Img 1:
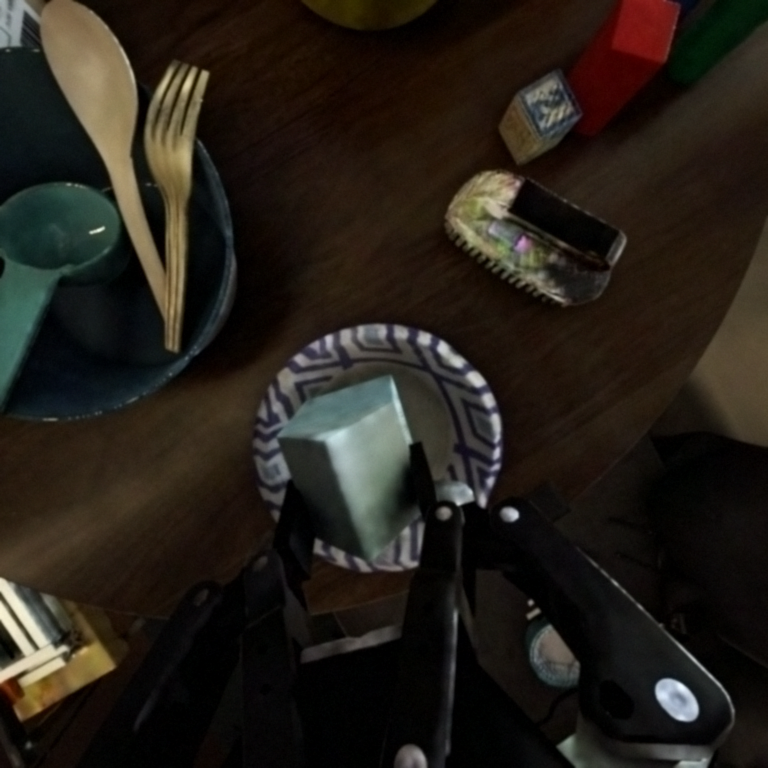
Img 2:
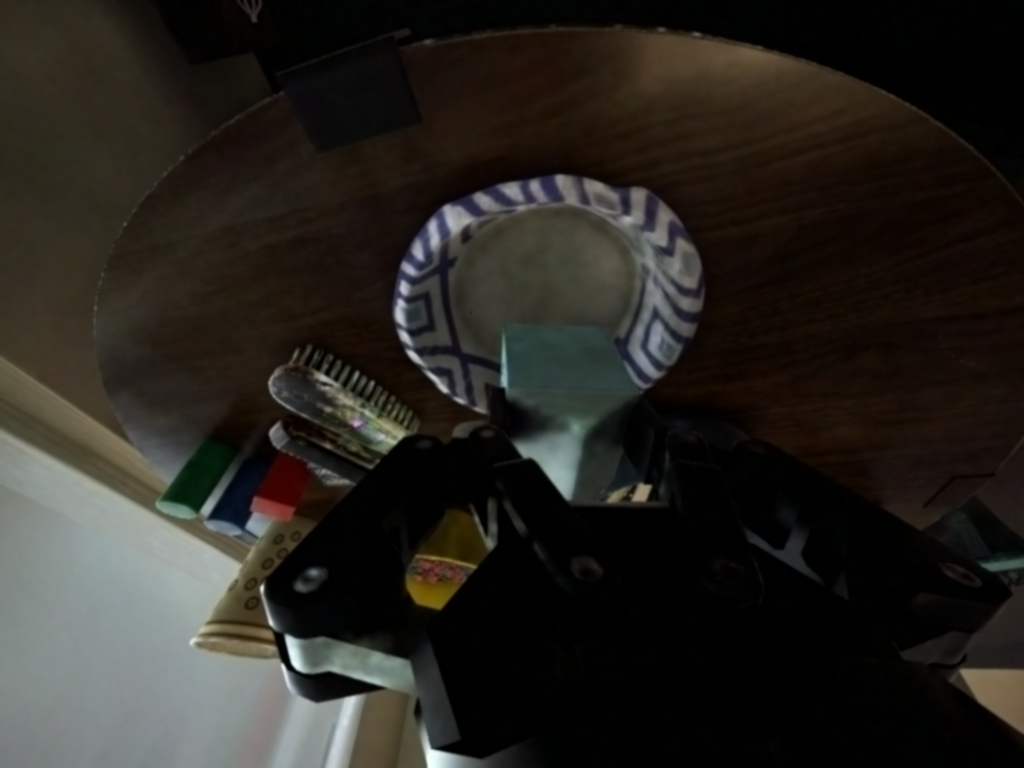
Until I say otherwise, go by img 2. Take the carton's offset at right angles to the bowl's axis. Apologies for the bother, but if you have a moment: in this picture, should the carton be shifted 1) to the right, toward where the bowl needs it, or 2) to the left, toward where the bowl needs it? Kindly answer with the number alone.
2
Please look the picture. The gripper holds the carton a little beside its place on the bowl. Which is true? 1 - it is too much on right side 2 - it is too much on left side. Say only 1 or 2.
1
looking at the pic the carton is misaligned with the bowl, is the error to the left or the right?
to the right
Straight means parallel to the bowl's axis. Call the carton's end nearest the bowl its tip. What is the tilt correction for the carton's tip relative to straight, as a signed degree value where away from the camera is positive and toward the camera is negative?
-8°
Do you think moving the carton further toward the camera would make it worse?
No
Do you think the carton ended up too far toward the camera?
No
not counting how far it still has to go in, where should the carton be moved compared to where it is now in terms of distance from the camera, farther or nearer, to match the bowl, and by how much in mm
nearer, 18 mm
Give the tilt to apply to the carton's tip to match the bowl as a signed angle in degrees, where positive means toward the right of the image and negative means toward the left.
+6°
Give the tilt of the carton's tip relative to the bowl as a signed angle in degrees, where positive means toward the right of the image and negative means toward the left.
-6°
